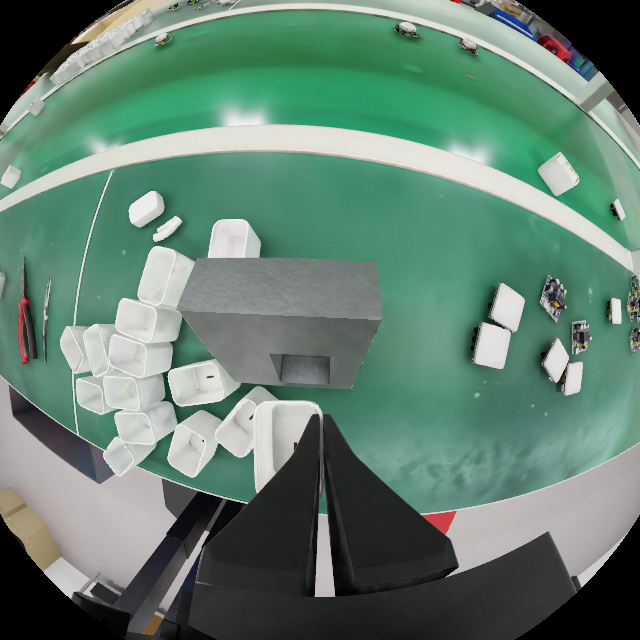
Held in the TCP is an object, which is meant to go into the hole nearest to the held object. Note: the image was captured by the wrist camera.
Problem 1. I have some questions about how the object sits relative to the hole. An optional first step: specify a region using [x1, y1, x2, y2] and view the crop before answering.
[210, 300, 400, 490]
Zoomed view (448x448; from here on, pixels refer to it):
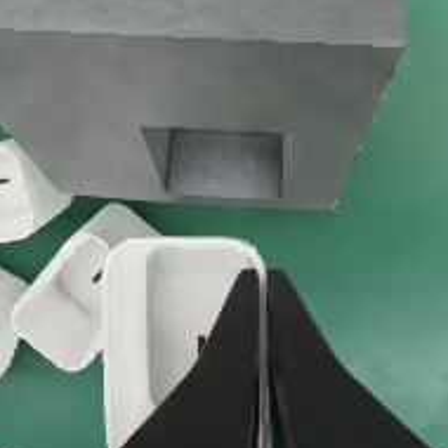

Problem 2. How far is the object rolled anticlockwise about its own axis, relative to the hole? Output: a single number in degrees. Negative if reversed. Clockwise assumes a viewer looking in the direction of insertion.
0

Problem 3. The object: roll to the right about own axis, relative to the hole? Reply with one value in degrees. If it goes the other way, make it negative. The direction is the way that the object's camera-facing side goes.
0
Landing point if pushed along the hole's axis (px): [200, 156]

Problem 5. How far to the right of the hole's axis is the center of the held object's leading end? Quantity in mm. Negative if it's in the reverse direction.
-4.7

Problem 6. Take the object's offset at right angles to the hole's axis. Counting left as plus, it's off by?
4.7 mm

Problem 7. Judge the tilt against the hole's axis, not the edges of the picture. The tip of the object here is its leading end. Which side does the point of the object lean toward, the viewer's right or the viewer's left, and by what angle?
The viewer's left, 5°

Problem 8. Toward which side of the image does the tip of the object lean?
Left
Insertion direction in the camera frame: [0.04, -0.85, 0.53]
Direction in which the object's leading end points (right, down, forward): [-0.02, -0.95, 0.30]
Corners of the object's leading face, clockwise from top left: [116, 235], [249, 236], [250, 236], [152, 236]

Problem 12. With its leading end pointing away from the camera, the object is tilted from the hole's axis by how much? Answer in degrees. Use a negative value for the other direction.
-14

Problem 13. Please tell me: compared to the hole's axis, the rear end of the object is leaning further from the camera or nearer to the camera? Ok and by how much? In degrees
14 degrees further
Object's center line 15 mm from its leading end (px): [193, 307]
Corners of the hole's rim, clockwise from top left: [139, 125], [294, 134], [281, 199], [165, 193]
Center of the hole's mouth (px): [220, 168]
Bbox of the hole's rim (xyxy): [139, 125, 294, 199]

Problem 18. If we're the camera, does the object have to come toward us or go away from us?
away from us
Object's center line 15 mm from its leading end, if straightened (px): [187, 307]
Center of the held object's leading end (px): [193, 236]
